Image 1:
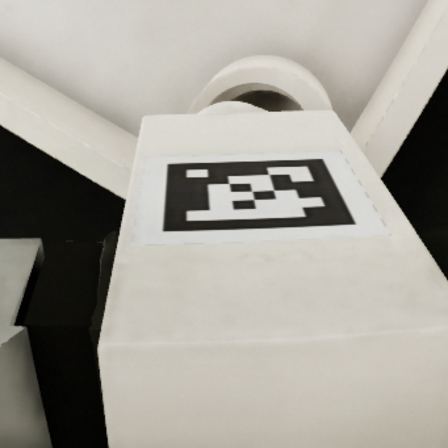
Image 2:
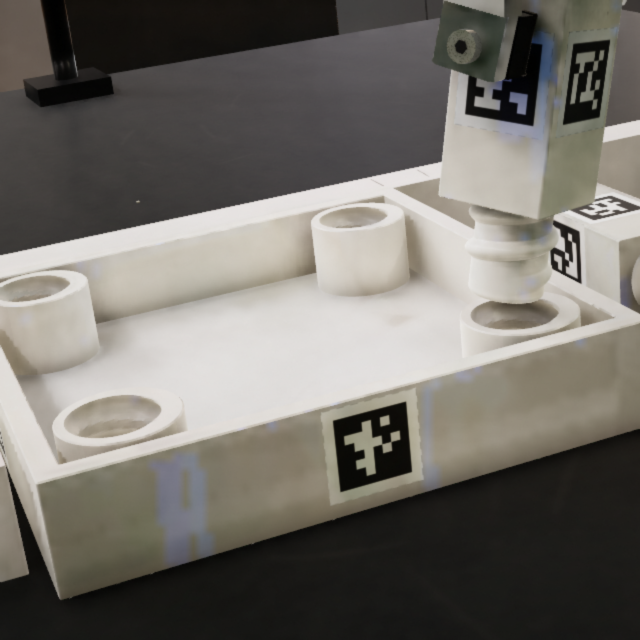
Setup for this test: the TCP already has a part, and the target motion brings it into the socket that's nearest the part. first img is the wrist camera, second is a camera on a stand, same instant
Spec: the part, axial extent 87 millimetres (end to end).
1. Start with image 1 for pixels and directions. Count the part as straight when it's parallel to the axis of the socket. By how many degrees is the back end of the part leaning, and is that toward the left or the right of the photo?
8°, toward the right.

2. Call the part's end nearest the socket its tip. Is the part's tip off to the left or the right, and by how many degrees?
The left, 8°

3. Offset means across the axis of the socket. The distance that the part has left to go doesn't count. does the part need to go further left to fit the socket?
no

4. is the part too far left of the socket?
yes

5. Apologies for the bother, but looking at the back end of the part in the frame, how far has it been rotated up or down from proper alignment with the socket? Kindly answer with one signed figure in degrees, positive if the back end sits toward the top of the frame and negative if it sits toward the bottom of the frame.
-6°

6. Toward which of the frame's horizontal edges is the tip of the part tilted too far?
Toward the top edge

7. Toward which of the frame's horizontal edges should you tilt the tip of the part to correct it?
Toward the bottom edge
